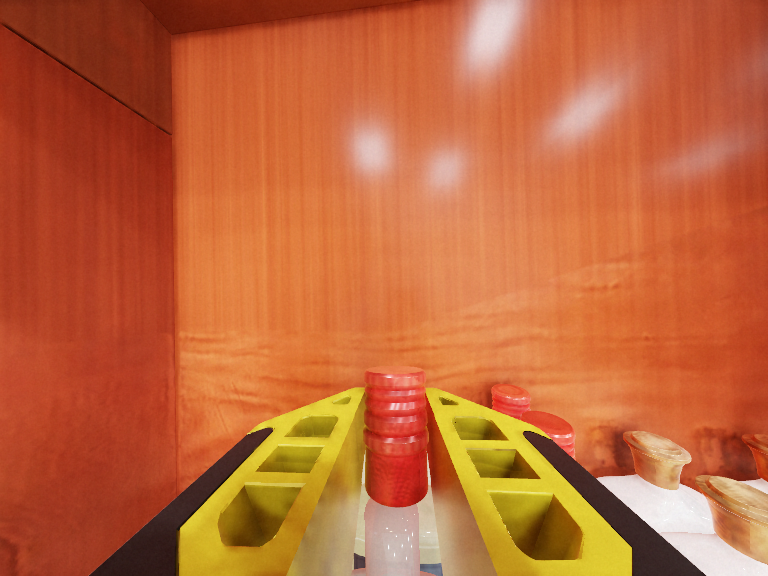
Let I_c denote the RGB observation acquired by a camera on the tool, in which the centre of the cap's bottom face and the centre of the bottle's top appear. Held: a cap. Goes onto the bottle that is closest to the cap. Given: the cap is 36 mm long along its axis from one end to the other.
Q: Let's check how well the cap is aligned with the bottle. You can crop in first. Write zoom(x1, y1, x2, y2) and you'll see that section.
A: zoom(280, 306, 550, 576)
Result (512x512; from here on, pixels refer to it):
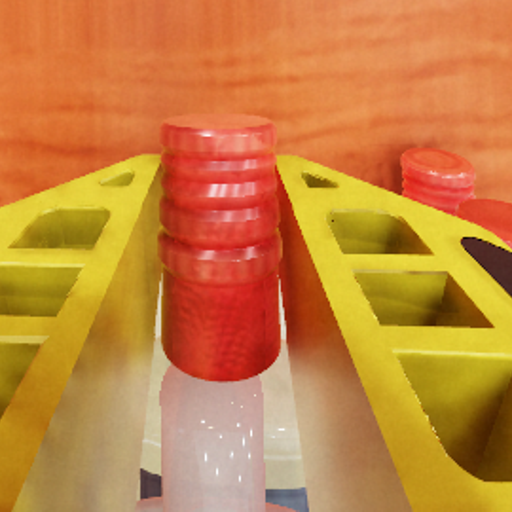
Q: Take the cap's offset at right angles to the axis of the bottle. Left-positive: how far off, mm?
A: -1.9 mm
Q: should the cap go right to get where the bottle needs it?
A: no
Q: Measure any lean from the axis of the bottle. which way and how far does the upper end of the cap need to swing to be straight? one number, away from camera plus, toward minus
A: -12°
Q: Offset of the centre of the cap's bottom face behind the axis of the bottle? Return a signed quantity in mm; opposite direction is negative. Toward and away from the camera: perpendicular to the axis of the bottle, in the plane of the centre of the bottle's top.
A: -2.7
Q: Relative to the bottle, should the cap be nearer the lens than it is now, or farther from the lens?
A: Farther
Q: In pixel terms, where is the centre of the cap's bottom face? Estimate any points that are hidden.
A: (220, 341)
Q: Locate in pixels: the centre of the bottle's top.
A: (211, 388)
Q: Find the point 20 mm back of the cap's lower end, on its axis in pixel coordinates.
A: (218, 214)
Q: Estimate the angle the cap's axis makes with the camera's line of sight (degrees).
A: 61
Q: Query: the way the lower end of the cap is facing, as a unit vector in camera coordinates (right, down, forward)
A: [0.01, 0.98, -0.21]
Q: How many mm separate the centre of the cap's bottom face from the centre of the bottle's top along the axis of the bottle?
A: 10.9 mm
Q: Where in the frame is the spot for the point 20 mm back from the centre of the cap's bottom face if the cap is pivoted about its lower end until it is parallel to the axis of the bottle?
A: (217, 225)
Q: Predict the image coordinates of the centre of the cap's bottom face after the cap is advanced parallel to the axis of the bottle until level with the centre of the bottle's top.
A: (222, 404)
